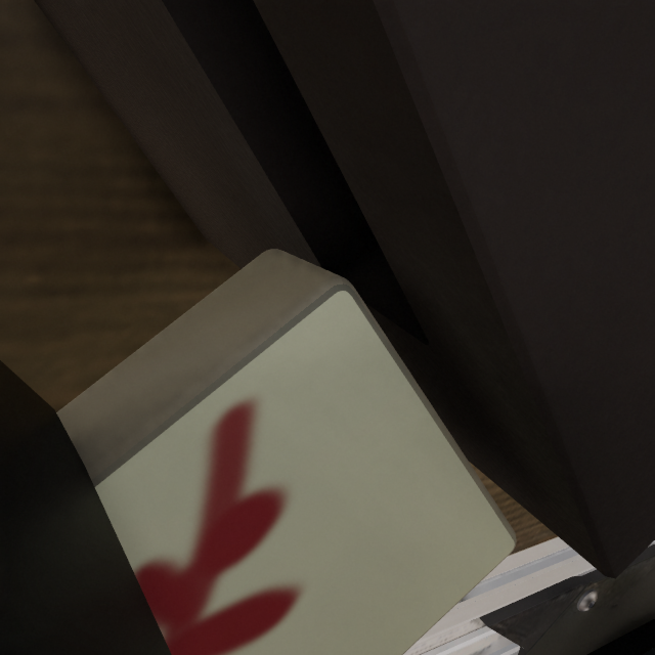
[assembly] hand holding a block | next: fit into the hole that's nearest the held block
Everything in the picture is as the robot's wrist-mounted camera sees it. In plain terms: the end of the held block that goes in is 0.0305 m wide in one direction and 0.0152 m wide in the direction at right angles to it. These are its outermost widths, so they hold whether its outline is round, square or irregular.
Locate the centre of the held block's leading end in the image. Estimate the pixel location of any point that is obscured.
[402, 386]
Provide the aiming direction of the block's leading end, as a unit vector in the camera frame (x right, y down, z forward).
[0.74, -0.65, 0.15]
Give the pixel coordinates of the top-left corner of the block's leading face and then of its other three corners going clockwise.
[272, 239], [347, 270], [534, 535], [438, 460]
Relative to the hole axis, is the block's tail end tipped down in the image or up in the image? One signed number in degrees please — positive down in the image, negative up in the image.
1.5
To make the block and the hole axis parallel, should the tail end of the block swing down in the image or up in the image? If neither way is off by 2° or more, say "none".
none
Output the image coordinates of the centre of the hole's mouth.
[291, 161]
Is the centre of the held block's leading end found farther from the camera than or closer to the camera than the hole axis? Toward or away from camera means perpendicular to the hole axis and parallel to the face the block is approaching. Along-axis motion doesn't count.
Farther
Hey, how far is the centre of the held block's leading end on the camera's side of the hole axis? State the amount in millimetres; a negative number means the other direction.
-7.4
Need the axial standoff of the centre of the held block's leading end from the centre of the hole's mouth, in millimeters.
2.9 mm
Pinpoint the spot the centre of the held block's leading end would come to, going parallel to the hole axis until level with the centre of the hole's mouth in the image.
[428, 364]
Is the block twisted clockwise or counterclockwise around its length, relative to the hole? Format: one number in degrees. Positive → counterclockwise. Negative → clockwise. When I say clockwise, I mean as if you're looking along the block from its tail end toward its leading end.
12.9
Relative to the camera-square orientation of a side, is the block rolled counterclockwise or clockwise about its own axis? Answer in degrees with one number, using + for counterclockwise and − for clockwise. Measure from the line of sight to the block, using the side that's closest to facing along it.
-34.0
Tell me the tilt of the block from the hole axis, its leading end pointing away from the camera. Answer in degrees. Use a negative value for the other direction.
-0.5
